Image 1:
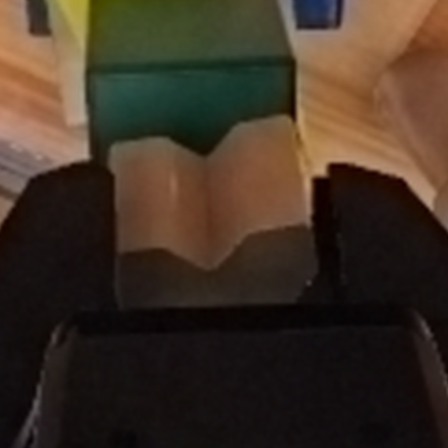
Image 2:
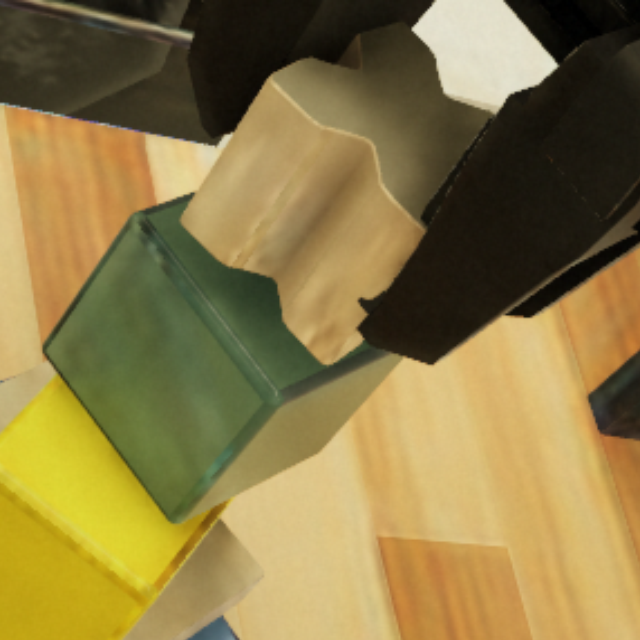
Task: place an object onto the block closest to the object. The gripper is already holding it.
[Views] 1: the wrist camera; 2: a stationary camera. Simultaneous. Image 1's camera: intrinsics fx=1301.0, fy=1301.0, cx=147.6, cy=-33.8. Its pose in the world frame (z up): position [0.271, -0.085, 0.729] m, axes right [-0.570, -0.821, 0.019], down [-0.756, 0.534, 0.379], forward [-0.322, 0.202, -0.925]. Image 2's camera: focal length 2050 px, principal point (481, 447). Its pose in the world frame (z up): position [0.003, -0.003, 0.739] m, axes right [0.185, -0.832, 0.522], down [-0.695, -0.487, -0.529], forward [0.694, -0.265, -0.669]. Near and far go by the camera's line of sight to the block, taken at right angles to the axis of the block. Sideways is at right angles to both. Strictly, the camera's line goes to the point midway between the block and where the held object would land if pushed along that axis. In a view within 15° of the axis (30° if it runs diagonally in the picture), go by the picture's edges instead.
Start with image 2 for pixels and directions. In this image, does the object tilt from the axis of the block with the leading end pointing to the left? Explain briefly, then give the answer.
Leading end at (312, 255)
20 mm back along its center line: (389, 145)
If it were straight, that would be at (395, 149)
The difference has a component of 6.6 px to the left
At about 8.99 px/mm, that's 6.6 / 8.99 = 0.7 mm
Its back end leans asin(0.7 / 20) = 2° that way, so its leading end points to the right
Answer: No
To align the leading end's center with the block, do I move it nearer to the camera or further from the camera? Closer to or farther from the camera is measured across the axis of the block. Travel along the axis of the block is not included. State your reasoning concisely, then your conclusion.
Image 2: leading end at (312, 255), block at (285, 272)
Image 1: leading end at (215, 205), block at (194, 157)
Let g be the gap along the axis, d the offset away from image 2's camera, and s the offset to the right in image 2
s ≈ 1.2 mm
In image 2 it looks 3.6 mm out along the axis: 0.74 g + 0.67 d = 3.6
In image 1 it looks 6.8 mm out along the axis: 0.51 g - 0.82 d - 0.26 s = 6.8
Solving: g = 8.1 mm, d = -3.6 mm
Answer: Further
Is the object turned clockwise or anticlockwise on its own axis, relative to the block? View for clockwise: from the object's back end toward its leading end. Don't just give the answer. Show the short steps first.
Across its leading end, its midline runs from (239, 182) to (385, 327)
Matched to the block, that would run from (249, 177) to (376, 333)
So it's rolled about 8° anticlockwise
Answer: Anticlockwise
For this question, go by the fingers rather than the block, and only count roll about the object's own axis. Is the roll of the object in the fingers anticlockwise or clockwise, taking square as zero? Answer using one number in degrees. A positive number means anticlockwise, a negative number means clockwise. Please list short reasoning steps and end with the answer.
Across its leading end, its midline runs from (239, 182) to (385, 327)
Square in the fingers, that would run from (249, 177) to (375, 333)
So it's rolled about 9° anticlockwise
Answer: 9
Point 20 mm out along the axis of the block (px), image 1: (202, 238)
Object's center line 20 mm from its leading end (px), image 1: (221, 297)
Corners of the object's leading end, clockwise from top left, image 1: (108, 142), (291, 112), (319, 265), (144, 292)
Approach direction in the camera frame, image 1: [-0.02, -0.38, 0.93]
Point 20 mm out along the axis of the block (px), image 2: (364, 171)
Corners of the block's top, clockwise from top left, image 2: (129, 209), (292, 153), (431, 331), (277, 404)
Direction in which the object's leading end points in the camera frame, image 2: [-0.49, 0.55, 0.68]
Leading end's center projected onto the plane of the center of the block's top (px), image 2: (281, 294)
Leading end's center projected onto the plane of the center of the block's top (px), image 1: (212, 174)
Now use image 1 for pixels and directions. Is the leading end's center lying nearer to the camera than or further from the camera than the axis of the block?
Further
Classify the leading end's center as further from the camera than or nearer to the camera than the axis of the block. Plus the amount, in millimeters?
Further, 3.1 mm
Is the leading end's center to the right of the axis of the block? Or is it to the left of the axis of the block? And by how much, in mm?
Right, 2.2 mm
